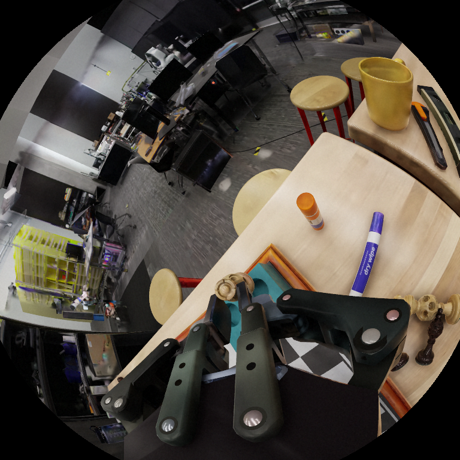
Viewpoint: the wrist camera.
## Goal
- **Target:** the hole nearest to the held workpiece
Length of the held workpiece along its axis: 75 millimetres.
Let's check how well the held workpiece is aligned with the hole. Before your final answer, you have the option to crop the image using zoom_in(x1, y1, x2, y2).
zoom_in(140, 220, 280, 360)
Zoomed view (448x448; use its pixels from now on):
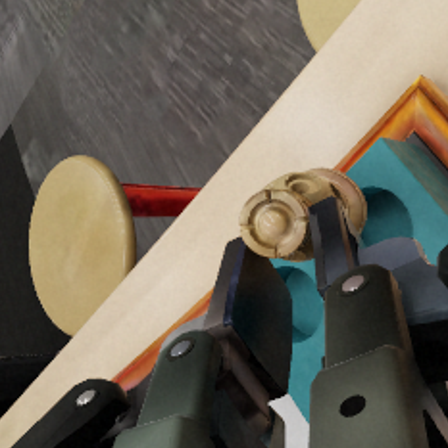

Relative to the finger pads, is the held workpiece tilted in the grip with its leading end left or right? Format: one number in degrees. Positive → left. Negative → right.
0

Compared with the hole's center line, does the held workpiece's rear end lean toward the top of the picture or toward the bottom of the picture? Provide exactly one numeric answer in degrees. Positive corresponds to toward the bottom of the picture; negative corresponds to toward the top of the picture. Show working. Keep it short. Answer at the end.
Leading end at (323, 211)
50 mm back along its center line: (294, 216)
If it were straight, that would be at (224, 208)
The difference has a component of 8.0 px toward the bottom of the picture
At about 3.67 px/mm, that's 8.0 / 3.67 = 2.2 mm
Its rear end leans asin(2.2 / 50) = 3° that way, so its leading end points toward the top of the picture
Answer: +3

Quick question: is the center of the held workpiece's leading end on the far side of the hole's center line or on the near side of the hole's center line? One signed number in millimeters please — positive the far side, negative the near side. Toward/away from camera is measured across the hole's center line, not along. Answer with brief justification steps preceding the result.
Leading end at (323, 211), hole at (372, 229)
Gap along the axis ≈ 21.7 mm
Pushed straight in, it lands at (354, 211)
Its miss has a component of 17.1 px to the far side
Scale that way ≈ 2.34 px/mm
Offset = 17.1 / 2.34 = 7.3 mm
Answer: +7.3

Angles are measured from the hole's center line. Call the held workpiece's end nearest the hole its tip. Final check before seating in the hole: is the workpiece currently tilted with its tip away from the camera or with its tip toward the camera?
It is tilted with its tip 24° away from the camera.

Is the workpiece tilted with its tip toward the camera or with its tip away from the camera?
It's tilted 24° with its tip away from the camera.
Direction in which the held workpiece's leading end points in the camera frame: [0.21, 0.28, 0.94]
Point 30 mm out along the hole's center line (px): (328, 232)
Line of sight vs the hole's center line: 28°
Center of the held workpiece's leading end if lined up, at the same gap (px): (341, 231)
